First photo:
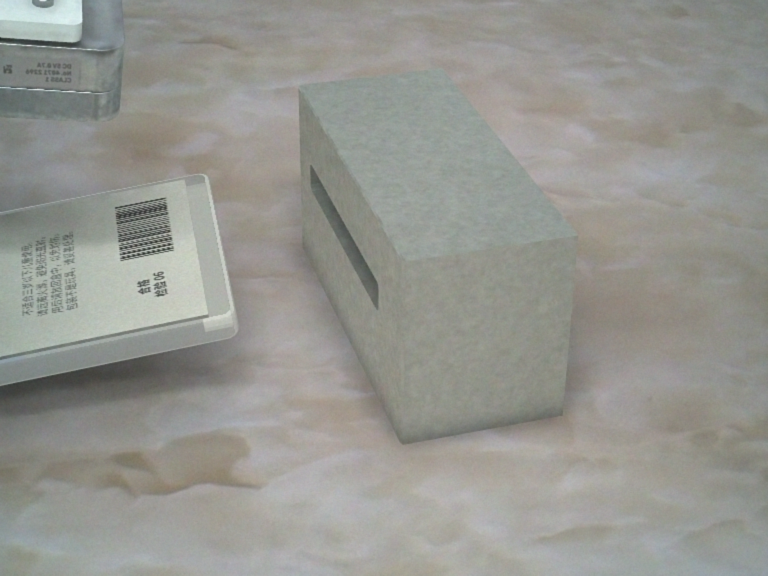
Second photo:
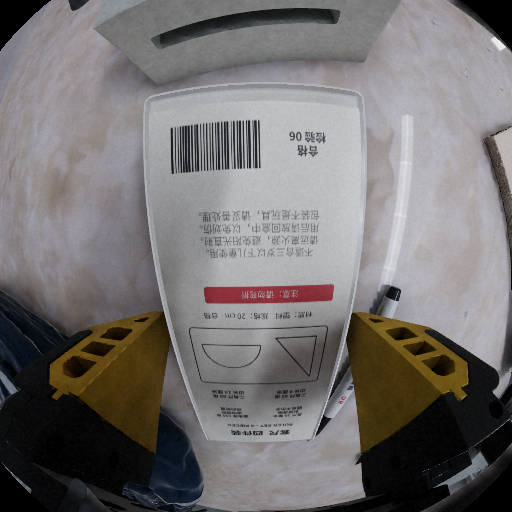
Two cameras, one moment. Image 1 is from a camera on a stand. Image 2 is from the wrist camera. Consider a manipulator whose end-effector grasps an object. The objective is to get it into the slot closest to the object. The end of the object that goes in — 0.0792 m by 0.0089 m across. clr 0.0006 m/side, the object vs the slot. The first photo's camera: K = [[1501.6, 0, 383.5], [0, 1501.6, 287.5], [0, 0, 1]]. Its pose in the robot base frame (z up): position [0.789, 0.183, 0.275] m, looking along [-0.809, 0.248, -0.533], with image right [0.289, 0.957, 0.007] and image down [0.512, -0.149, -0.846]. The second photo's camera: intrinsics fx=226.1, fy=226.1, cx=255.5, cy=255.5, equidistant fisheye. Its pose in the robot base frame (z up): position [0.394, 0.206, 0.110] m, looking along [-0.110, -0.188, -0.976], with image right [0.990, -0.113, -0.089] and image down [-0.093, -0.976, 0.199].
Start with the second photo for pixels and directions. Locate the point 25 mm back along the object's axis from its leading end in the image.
(254, 150)
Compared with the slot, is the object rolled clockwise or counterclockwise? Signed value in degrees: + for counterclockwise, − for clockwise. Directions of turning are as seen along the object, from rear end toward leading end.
-4.2
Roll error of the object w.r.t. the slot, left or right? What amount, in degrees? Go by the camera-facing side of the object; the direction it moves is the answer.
right, 4.2°
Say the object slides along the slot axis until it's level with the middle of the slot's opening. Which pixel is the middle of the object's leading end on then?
(243, 19)
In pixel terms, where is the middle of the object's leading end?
(253, 84)
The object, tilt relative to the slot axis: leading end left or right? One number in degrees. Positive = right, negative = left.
+6.0
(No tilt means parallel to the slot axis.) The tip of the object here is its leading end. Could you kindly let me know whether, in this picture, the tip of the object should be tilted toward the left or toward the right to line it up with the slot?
The tip should be tilted toward the left.
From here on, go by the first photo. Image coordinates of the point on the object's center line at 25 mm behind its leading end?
(144, 264)
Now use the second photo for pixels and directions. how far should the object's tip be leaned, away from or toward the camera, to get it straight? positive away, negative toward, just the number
+7.5°
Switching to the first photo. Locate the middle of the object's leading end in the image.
(224, 248)
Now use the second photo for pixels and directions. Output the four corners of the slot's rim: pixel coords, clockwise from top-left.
(148, 38), (341, 10), (336, 24), (158, 50)
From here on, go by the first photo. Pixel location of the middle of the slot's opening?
(342, 233)
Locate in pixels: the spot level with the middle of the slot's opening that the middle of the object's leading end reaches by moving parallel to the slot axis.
(341, 231)
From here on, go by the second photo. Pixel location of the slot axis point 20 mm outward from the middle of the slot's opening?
(249, 50)
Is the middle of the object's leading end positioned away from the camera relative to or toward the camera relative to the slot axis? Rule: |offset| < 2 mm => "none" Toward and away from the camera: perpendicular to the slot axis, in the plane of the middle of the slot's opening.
none
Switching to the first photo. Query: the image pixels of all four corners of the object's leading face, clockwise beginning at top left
(209, 171), (213, 193), (241, 336), (236, 313)
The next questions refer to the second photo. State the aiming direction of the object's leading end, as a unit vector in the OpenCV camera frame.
[-0.02, -0.95, -0.32]
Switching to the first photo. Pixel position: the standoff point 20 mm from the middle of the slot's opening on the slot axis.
(280, 242)
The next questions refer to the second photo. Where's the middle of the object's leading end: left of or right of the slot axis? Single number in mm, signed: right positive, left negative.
-0.2
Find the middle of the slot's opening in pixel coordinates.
(244, 20)
